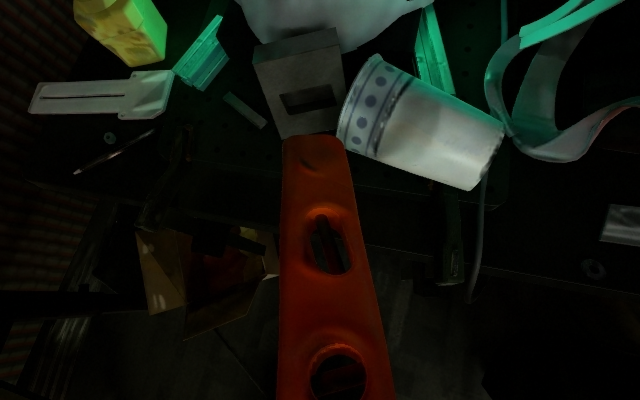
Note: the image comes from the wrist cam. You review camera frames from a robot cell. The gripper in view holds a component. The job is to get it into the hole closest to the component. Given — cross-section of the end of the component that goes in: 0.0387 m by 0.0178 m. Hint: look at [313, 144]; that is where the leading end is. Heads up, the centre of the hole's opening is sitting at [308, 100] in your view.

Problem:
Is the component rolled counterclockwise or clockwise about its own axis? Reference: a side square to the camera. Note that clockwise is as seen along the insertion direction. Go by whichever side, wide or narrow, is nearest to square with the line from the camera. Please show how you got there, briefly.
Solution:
Across its leading end, its midline runs from [292, 144] to [333, 143]
Square to the camera, that would run from [292, 146] to [333, 142]
So it's rolled about 5° clockwise
Final answer: clockwise

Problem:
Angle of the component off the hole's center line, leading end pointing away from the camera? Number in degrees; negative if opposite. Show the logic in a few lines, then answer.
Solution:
If it were straight, the component would be seen about 41° from end-on
It's seen about 41° from end-on
Its tail end leans 41 - 41 = 0°
Final answer: 0

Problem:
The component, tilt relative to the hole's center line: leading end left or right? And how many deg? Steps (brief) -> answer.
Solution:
Leading end at [313, 144]
50 mm back along its center line: [319, 206]
If it were straight, that would be at [318, 206]
The difference has a component of 0.8 px right
At about 1.88 px/mm, that's 0.8 / 1.88 = 0.4 mm
Its tail end leans asin(0.4 / 50) = 0° that way
Final answer: 0°

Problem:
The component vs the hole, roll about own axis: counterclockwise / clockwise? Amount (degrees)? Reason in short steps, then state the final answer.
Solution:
Across its leading end, its midline runs from [292, 144] to [333, 143]
Matched to the hole, that would run from [293, 148] to [333, 140]
So it's rolled about 13° clockwise
Final answer: clockwise, 13°

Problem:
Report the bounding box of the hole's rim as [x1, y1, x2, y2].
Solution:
[279, 83, 337, 115]

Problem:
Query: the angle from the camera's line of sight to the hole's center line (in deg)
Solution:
33°

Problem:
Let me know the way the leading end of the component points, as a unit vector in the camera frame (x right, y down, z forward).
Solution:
[-0.08, -0.78, 0.62]

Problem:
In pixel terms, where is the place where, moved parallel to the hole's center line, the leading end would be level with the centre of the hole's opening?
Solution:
[309, 100]

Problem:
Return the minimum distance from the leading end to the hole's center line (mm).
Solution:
0.7 mm
